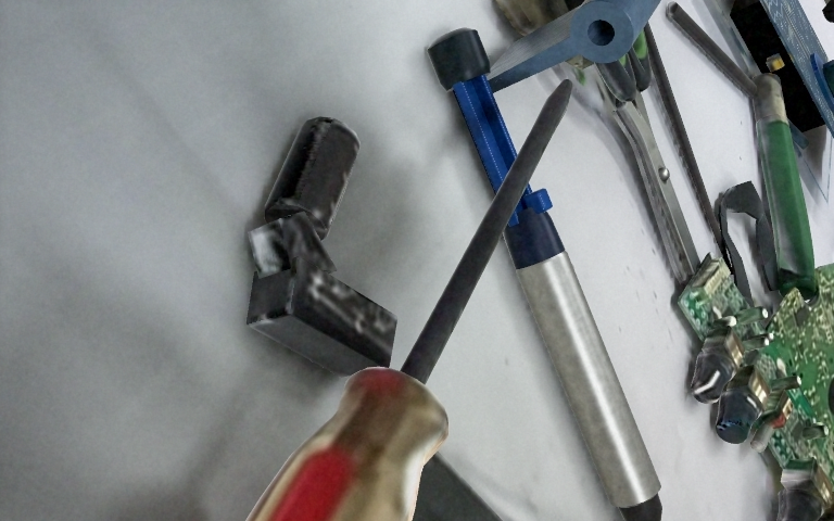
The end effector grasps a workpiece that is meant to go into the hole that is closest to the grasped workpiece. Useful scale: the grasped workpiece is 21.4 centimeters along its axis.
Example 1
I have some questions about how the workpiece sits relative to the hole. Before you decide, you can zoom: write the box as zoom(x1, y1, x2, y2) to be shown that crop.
zoom(510, 0, 650, 140)
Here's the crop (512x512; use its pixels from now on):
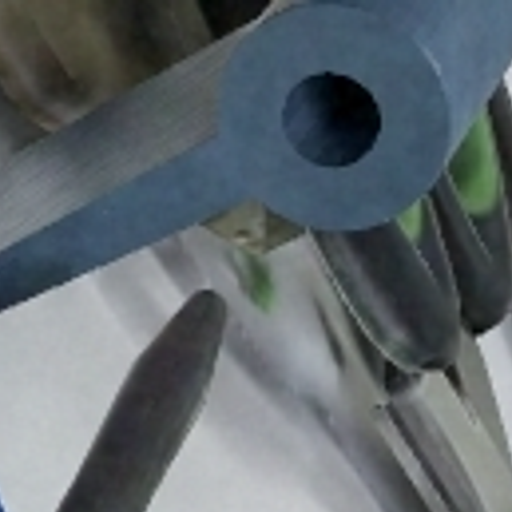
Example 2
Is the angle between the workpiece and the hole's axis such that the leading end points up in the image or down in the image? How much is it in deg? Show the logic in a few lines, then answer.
Leading end at (209, 306)
20 mm back along its center line: (135, 437)
If it were straight, that would be at (129, 417)
The difference has a component of 18.2 px down in the image
At about 11.65 px/mm, that's 18.2 / 11.65 = 1.6 mm
Its tail end leans asin(1.6 / 20) = 5° that way, so its leading end points up in the image
Answer: 5° up
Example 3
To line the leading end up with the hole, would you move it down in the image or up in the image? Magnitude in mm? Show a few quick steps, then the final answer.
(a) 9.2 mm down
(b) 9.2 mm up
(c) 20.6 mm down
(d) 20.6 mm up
Leading end at (209, 306), hole at (331, 120)
Gap along the axis ≈ 18.2 mm
Pushed straight in, it lands at (275, 215)
Its miss has a component of 103.7 px down in the image
Scale that way ≈ 11.29 px/mm
Offset = 103.7 / 11.29 = 9.2 mm
Answer: b
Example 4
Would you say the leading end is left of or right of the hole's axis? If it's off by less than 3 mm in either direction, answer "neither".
Left
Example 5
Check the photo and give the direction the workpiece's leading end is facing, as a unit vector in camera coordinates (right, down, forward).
[0.39, -0.63, 0.67]
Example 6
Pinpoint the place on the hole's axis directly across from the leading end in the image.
(266, 209)
